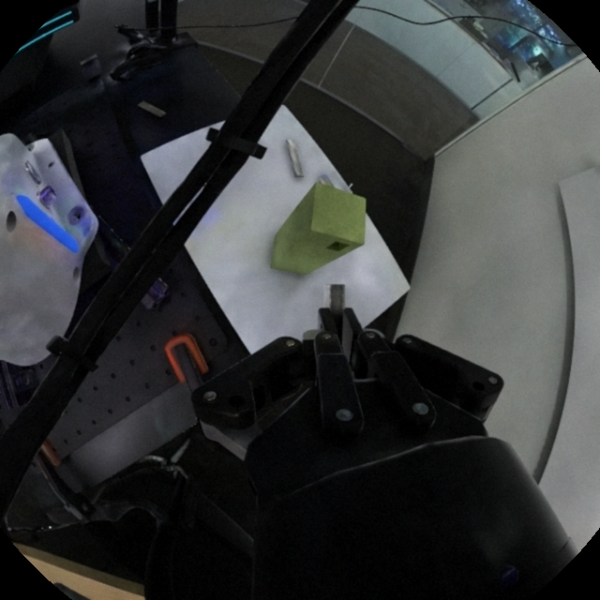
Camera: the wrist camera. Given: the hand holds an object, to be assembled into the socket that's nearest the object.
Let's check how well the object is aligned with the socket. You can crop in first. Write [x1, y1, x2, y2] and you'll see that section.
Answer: [280, 230, 410, 360]
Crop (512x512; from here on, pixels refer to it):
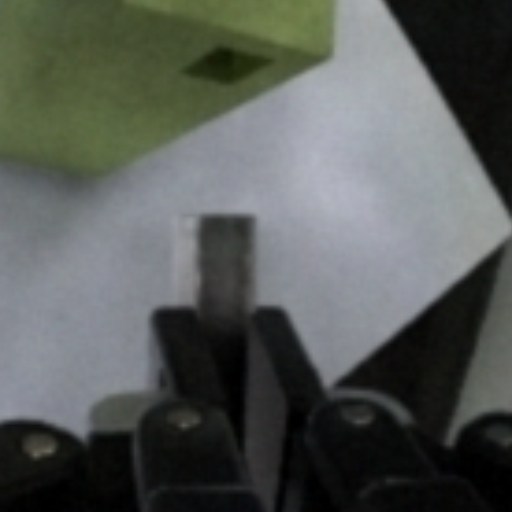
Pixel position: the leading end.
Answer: [214, 214]
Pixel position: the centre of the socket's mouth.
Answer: [225, 66]
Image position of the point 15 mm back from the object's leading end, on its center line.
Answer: [213, 303]
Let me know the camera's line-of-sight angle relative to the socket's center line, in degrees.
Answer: 69.1
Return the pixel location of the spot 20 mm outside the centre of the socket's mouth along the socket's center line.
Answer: [217, 176]
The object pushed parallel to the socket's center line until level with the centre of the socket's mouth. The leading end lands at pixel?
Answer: [225, 66]
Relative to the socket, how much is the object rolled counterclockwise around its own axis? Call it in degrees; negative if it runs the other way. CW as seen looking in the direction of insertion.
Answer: +9.2
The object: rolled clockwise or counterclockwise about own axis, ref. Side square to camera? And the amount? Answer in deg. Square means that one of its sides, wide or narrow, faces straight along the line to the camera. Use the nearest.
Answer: 17.5 degrees clockwise
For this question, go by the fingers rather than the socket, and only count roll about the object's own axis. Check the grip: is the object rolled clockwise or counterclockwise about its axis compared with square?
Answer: clockwise
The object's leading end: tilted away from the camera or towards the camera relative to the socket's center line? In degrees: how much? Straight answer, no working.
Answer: 10.4 degrees towards
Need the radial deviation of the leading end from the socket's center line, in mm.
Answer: 0.1
